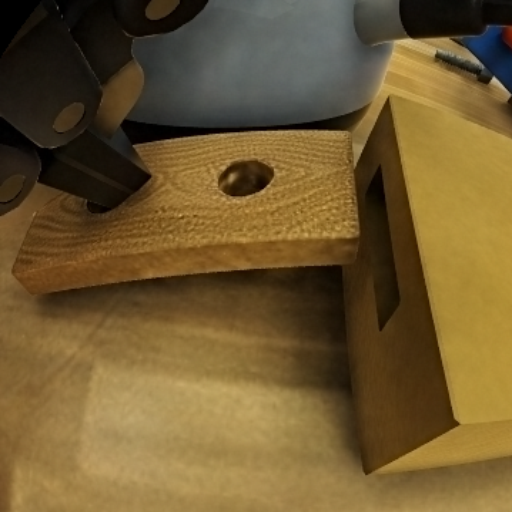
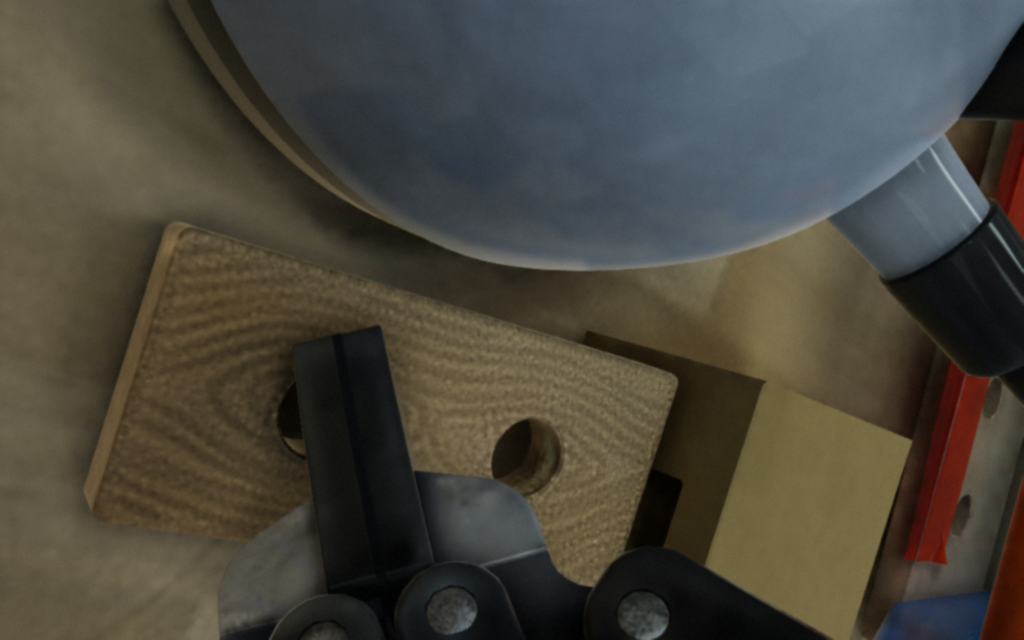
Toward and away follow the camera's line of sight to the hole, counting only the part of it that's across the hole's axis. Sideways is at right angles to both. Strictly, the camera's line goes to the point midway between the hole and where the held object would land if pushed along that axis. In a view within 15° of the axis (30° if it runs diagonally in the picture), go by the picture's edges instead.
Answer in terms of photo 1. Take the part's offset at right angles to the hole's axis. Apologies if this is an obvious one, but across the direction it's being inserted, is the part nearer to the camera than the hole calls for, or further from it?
further
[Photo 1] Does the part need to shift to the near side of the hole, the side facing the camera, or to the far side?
near
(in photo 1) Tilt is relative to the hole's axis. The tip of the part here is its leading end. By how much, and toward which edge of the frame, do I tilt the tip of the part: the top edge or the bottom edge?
10° toward the bottom edge
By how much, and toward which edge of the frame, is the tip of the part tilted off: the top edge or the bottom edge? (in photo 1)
10° toward the top edge
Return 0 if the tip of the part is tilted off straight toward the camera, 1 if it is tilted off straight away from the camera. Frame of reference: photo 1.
0
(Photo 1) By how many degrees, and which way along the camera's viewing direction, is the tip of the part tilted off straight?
6° toward the camera
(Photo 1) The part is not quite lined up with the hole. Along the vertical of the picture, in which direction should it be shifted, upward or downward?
Downward
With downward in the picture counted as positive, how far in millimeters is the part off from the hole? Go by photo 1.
-9.8 mm
